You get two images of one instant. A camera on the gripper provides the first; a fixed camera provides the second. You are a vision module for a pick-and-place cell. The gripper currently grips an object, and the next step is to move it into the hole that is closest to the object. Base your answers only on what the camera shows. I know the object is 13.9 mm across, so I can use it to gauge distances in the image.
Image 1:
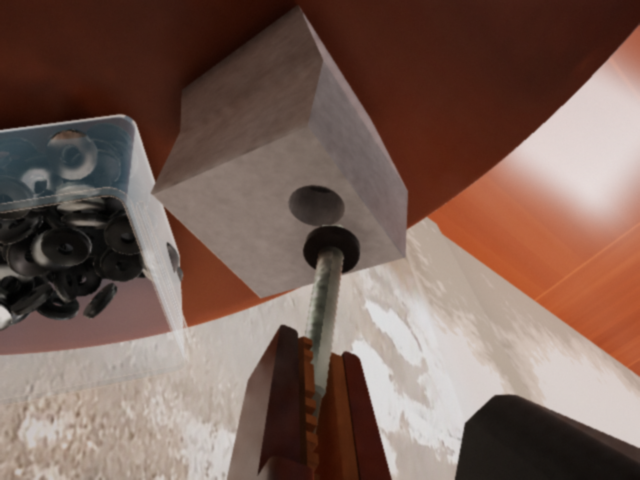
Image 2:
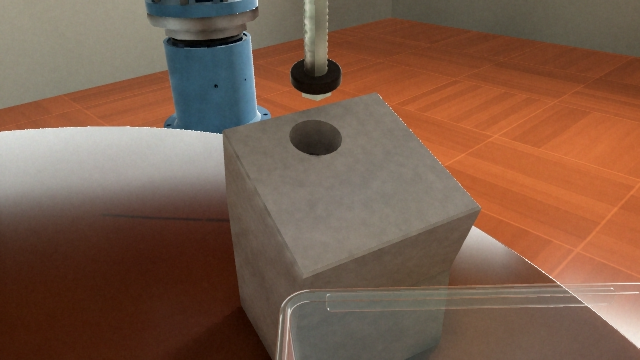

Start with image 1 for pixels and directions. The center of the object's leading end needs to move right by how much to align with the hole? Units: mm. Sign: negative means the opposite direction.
-5.8

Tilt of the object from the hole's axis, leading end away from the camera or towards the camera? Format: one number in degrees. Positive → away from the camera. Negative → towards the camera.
+6

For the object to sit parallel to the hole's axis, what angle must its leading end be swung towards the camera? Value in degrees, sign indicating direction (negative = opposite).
+6

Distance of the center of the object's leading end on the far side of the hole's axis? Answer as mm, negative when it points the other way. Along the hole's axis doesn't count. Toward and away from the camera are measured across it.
-2.1

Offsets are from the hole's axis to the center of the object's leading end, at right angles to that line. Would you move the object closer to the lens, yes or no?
No
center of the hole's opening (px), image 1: (316, 206)
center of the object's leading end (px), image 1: (333, 236)
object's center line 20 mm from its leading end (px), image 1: (325, 295)
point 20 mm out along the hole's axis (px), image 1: (305, 263)
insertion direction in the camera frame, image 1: [0.13, -0.74, 0.66]
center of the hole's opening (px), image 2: (315, 137)
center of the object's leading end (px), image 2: (316, 91)
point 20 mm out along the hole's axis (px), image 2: (322, 79)
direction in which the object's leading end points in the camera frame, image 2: [0.00, 0.70, 0.72]
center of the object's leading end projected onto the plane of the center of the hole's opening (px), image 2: (312, 123)
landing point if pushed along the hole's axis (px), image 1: (338, 204)

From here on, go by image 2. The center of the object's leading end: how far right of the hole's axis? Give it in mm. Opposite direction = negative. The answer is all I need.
-1.4

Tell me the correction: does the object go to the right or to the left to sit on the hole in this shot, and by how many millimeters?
To the right, 1.4 millimeters
